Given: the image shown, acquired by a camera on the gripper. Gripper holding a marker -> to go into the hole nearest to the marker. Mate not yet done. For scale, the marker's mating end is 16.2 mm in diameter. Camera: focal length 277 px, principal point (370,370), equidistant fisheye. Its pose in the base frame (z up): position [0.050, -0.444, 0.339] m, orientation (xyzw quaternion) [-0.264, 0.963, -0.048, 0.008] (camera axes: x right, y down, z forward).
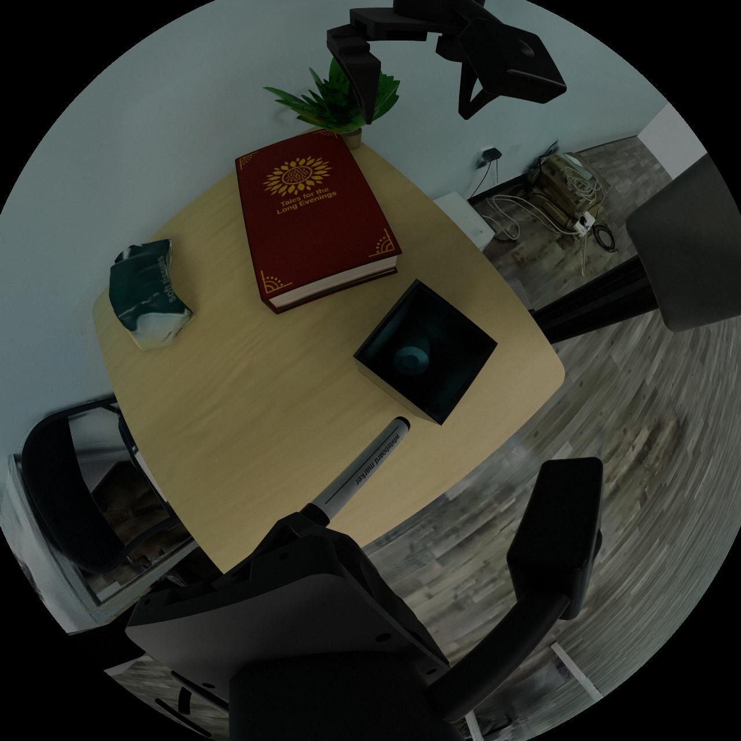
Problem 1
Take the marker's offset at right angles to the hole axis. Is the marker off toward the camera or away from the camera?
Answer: toward the camera

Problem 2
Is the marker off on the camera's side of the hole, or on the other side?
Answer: the camera's side

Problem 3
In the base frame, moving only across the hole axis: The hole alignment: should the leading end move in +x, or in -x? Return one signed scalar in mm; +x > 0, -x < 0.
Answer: 0

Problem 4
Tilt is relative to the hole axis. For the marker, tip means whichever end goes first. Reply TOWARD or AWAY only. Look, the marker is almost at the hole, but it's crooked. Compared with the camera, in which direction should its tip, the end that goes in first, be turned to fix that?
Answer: TOWARD

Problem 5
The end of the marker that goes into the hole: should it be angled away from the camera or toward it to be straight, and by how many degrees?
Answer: Toward the camera, 8°

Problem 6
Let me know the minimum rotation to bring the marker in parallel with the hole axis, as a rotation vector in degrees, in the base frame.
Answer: [1, -17, 17]

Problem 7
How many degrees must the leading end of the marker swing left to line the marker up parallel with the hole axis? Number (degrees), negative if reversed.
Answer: 22

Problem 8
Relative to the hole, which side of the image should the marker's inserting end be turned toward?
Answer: Left
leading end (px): (403,423)
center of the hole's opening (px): (411,361)
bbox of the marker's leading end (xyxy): [395, 415, 411, 430]
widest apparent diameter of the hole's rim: 16 px
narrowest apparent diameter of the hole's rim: 13 px
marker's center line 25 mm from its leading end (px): (387,440)
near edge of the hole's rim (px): (411,354)
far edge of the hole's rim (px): (410,368)
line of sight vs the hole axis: 36°
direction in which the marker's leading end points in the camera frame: [0.55, -0.39, 0.74]
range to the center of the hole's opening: 29.8 cm
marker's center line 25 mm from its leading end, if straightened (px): (399,447)
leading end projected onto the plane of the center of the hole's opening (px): (412,359)
